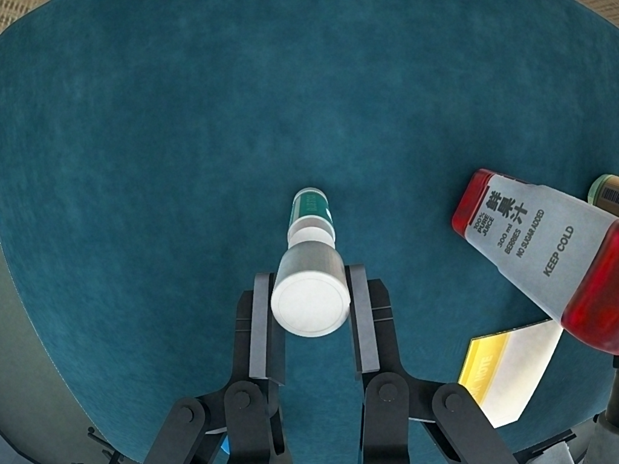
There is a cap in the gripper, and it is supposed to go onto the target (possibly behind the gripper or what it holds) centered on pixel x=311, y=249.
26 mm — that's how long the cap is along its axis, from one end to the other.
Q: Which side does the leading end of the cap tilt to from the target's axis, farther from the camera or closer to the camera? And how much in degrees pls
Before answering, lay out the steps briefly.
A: Leading end at [311, 270]
20 mm back along its center line: [310, 297]
If it were straight, that would be at [312, 298]
The difference has a component of 0.8 px closer to the camera
At about 2.54 px/mm, that's 0.8 / 2.54 = 0.3 mm
Its back end leans asin(0.3 / 20) = 1° that way, so its leading end points farther from the camera
Answer: farther, 1 degree
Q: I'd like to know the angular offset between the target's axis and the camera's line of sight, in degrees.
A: 23 degrees
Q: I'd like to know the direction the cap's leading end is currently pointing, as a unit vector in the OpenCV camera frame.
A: [0.02, -0.32, 0.95]
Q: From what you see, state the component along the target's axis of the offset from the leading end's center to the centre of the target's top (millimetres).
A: 24.8 mm
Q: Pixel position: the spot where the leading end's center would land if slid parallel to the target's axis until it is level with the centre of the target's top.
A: [311, 246]
